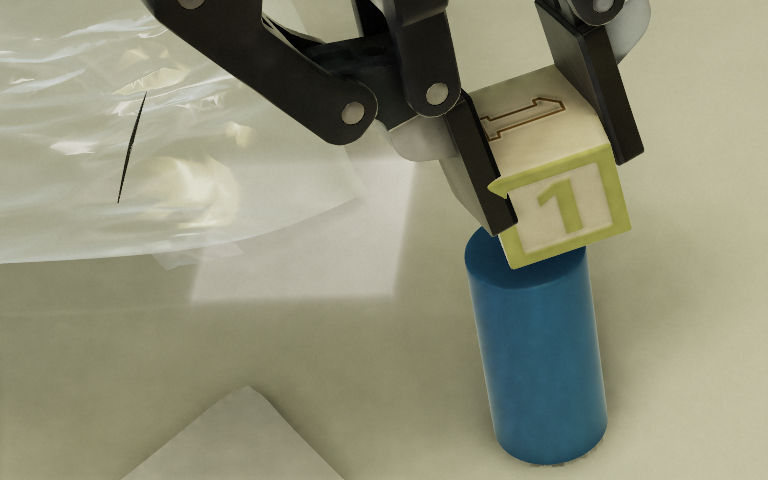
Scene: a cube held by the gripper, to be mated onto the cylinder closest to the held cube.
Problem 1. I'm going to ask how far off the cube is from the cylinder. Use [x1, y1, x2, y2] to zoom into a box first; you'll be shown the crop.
[360, 0, 740, 380]
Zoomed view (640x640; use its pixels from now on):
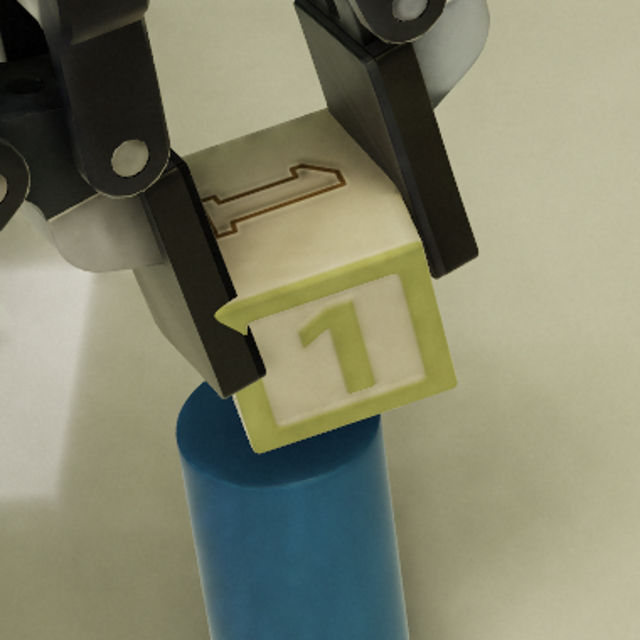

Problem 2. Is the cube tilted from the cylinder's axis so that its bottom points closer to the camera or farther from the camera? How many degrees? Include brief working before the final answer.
Bottom at [326, 348]
30 mm back along its center line: [283, 200]
If it were straight, that would be at [303, 177]
The difference has a component of 17.4 px closer to the camera
At about 4.58 px/mm, that's 17.4 / 4.58 = 3.8 mm
Its rear end leans asin(3.8 / 30) = 7° that way, so its bottom points farther from the camera
Answer: 7° farther

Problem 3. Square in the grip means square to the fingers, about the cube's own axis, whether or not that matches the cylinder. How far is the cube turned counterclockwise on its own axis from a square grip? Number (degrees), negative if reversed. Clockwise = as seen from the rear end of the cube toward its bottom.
-14

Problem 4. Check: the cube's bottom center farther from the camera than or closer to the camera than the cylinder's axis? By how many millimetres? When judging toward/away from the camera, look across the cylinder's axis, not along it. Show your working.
Bottom at [326, 348], cylinder at [277, 418]
Gap along the axis ≈ 10.3 mm
Pushed straight on, it lands at [334, 404]
Its miss has a component of 5.4 px farther from the camera
Scale that way ≈ 4.66 px/mm
Offset = 5.4 / 4.66 = 1.2 mm
Answer: 1.2 mm farther

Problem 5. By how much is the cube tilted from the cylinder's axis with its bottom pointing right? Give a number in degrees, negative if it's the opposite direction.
6

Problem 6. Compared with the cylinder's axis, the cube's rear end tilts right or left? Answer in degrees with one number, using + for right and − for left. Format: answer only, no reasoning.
-6

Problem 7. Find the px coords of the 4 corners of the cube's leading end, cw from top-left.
[198, 309], [394, 239], [460, 389], [256, 461]

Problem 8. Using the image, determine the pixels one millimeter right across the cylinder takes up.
7.2

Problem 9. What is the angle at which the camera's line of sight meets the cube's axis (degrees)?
43

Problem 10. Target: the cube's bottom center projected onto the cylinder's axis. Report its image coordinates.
[268, 362]
